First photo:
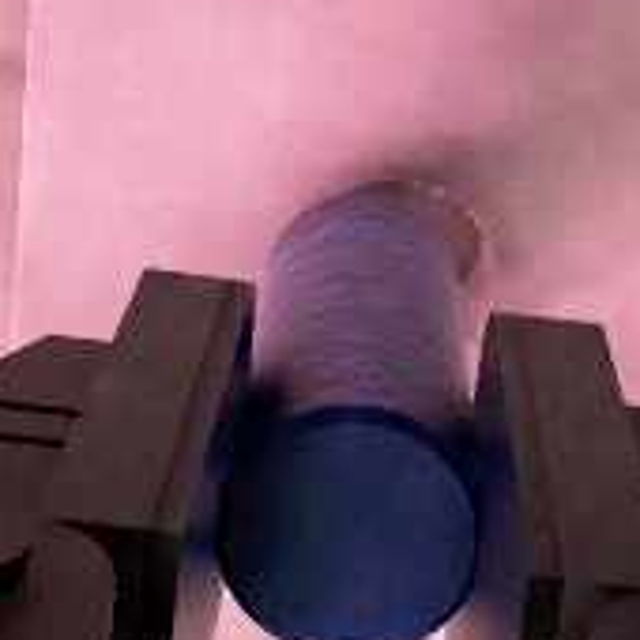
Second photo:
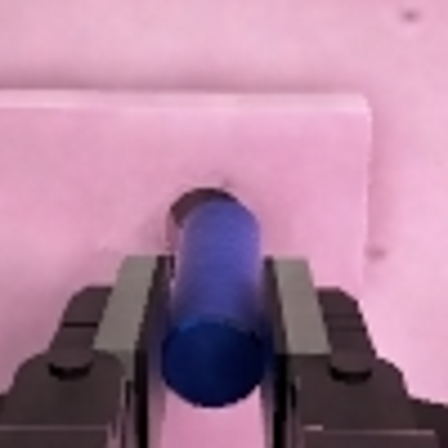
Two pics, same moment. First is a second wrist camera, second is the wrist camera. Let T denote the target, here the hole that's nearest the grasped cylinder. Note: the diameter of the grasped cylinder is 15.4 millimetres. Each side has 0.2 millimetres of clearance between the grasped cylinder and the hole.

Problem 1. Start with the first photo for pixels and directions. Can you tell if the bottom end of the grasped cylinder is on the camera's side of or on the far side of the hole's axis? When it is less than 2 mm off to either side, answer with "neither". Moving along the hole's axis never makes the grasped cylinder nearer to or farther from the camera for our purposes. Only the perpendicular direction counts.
neither
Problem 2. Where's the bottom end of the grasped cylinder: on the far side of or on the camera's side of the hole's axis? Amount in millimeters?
0 mm
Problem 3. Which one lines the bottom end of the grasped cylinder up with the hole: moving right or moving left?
Right
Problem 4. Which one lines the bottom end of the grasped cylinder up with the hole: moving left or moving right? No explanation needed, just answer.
Right
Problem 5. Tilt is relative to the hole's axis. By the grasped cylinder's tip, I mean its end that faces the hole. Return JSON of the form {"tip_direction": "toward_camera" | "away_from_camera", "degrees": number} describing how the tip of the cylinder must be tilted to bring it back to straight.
{"tip_direction": "toward_camera", "degrees": 2}
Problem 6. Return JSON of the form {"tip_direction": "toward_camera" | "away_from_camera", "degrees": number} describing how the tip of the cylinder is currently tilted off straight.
{"tip_direction": "away_from_camera", "degrees": 2}
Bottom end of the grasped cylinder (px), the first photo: (359, 287)
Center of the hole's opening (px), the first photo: (393, 278)
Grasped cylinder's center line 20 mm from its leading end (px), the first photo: (356, 370)
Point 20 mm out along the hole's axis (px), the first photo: (394, 367)
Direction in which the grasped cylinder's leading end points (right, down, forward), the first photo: [-0.02, -0.29, 0.96]
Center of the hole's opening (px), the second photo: (207, 228)
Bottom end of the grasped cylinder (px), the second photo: (221, 236)
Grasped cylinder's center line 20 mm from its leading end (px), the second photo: (218, 281)
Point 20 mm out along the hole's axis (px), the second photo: (202, 267)
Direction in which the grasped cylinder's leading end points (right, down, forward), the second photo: [0.00, -0.41, 0.91]
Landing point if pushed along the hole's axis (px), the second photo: (221, 229)
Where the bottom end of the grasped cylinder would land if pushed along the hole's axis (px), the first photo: (359, 272)
